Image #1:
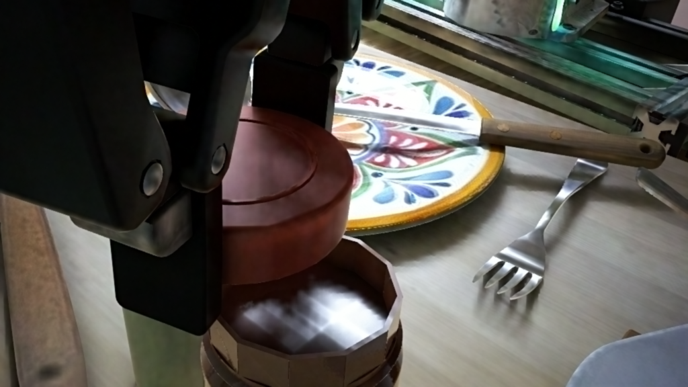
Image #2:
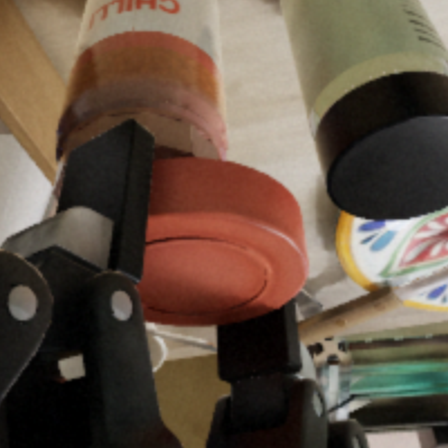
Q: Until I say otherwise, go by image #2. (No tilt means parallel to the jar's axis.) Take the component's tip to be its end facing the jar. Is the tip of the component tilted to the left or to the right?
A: The tip is tilted to the right.

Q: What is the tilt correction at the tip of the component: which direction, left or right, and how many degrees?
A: Left, 1.7°

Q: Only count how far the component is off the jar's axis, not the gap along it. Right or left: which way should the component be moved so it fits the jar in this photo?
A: left

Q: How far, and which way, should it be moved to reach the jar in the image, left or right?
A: 14.5 mm left

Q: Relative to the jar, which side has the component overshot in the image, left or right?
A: Right

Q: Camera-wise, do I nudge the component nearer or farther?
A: farther
